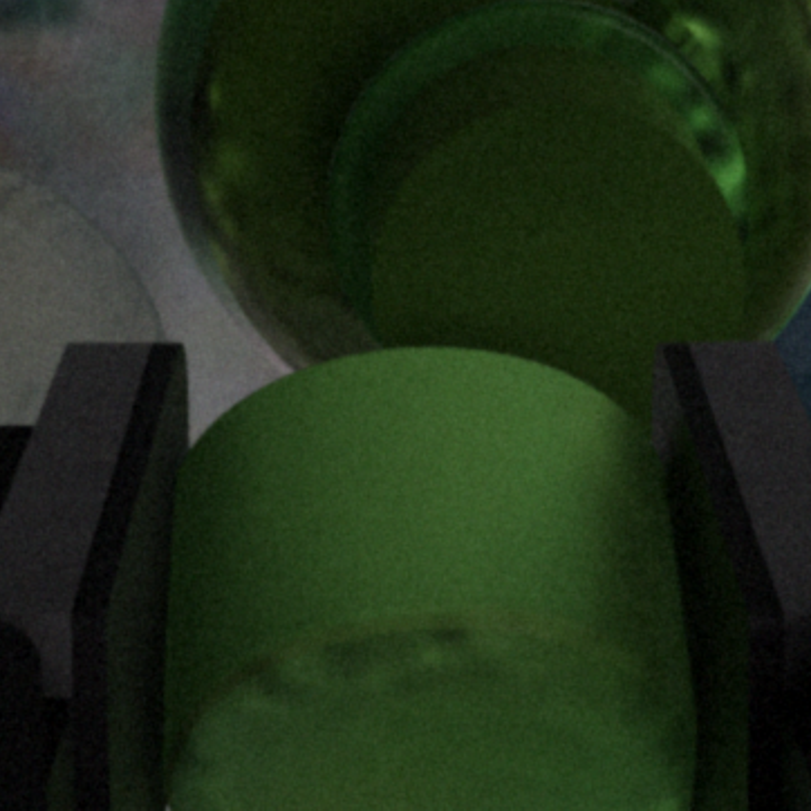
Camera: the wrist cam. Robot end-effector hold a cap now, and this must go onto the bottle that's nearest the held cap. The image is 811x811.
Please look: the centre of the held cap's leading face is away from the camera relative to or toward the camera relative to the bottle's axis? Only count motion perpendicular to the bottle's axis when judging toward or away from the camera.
away
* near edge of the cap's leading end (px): [377, 347]
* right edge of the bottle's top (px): [745, 255]
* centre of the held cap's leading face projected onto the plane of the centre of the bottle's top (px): [406, 341]
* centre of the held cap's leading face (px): [418, 512]

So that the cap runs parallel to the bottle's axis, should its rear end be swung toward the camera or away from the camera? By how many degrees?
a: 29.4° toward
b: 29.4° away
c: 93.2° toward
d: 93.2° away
a
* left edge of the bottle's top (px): [372, 315]
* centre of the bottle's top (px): [558, 285]

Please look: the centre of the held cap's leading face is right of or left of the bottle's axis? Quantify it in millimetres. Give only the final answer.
left, 11.1 mm
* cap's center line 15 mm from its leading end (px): [431, 746]
